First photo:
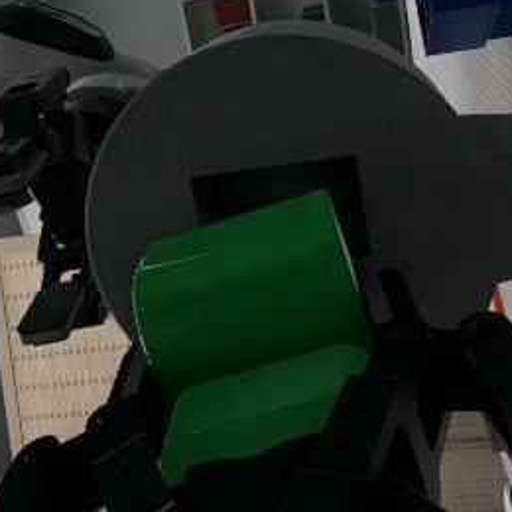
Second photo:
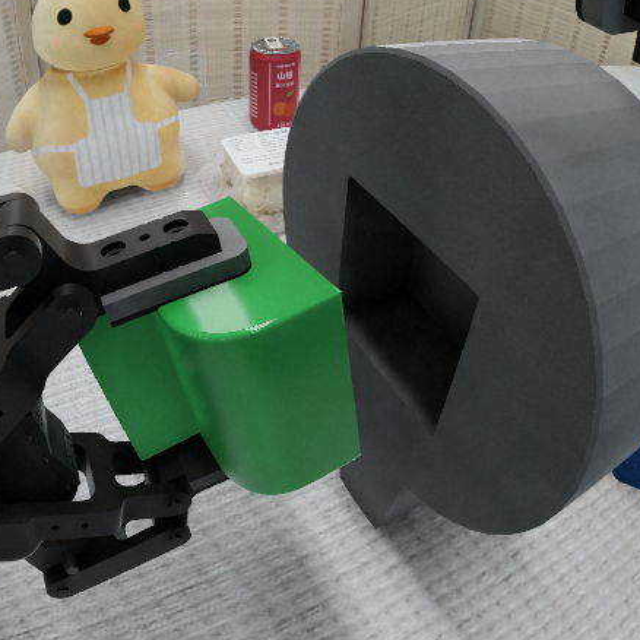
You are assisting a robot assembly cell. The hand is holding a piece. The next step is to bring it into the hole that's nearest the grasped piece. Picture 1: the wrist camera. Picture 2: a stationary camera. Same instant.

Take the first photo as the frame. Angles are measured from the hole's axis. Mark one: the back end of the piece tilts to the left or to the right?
right
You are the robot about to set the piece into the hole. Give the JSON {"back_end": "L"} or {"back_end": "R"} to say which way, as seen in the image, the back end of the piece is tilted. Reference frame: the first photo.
{"back_end": "R"}
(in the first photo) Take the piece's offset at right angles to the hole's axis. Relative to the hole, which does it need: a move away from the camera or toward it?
toward
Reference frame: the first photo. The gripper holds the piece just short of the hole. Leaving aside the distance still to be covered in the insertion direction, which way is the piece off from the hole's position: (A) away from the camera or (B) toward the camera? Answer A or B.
A
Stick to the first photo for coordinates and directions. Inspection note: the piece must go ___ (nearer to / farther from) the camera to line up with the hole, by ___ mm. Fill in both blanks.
Nearer to, 5.6 mm
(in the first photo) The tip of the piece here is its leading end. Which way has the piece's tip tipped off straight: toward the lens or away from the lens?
Away from the lens, by 5°.
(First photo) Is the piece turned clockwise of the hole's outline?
No.
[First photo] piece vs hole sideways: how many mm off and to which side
2.3 mm, left
